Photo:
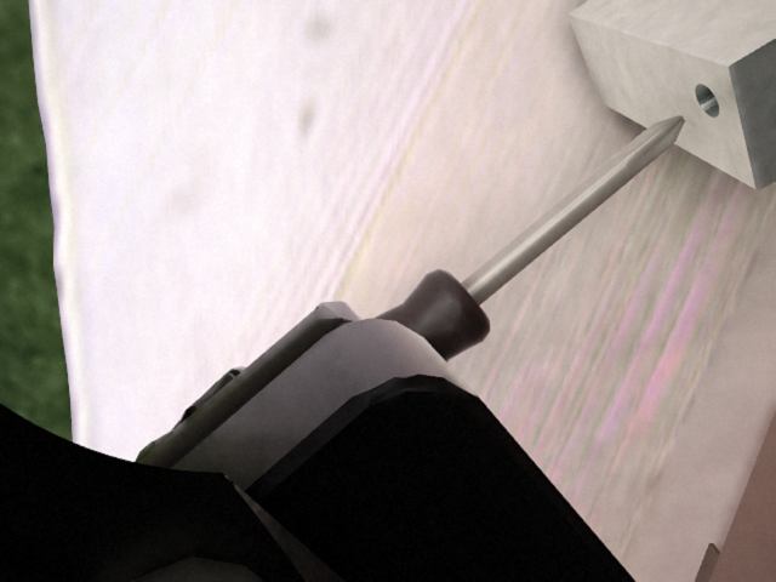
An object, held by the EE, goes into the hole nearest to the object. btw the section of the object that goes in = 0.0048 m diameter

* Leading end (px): (682, 117)
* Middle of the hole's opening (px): (707, 100)
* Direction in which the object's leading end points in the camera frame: [0.77, -0.64, -0.02]
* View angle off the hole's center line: 67°
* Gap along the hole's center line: 2.1 mm
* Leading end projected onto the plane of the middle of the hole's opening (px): (694, 110)
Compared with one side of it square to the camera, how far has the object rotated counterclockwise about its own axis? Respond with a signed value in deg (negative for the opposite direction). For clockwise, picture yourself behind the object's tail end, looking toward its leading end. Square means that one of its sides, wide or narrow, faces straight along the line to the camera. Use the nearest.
-30
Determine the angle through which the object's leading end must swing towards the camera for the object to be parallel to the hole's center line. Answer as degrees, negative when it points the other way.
8
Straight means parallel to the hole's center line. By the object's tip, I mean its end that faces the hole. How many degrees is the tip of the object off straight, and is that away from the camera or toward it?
8°, away from the camera
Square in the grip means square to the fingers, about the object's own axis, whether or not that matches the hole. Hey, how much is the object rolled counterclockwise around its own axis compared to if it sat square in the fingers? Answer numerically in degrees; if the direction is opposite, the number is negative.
-6
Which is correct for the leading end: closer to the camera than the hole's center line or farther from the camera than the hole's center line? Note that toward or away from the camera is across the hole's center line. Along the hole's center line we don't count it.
Farther
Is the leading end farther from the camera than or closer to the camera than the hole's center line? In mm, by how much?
Farther, 5.4 mm
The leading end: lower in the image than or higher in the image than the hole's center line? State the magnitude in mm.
Lower, 0.3 mm
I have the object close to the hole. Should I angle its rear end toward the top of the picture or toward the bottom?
Top
